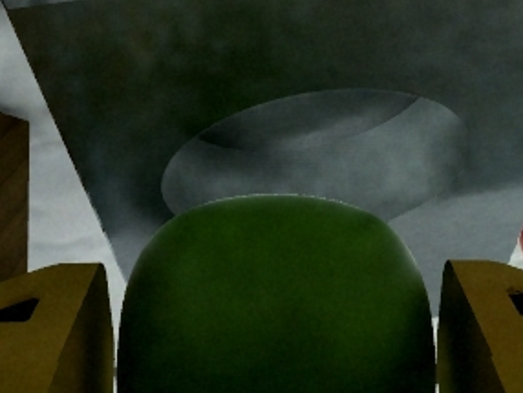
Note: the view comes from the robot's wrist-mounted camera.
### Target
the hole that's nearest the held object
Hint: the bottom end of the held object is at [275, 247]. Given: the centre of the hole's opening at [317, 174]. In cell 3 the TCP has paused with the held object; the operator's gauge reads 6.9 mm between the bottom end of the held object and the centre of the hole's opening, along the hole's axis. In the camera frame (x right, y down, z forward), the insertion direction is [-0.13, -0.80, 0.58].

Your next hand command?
Tilt the held object's back end 8 degrees right, pivoting on its leading end. Shift the held object 5 mm right. Then slide it straight in.
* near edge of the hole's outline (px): [307, 92]
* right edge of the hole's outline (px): [470, 149]
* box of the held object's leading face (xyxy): [144, 187, 407, 294]
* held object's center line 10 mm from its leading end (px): [275, 349]
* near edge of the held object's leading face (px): [262, 187]
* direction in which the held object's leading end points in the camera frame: [0.00, -0.81, 0.58]
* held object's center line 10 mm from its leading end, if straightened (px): [290, 348]
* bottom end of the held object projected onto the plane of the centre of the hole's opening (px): [266, 183]
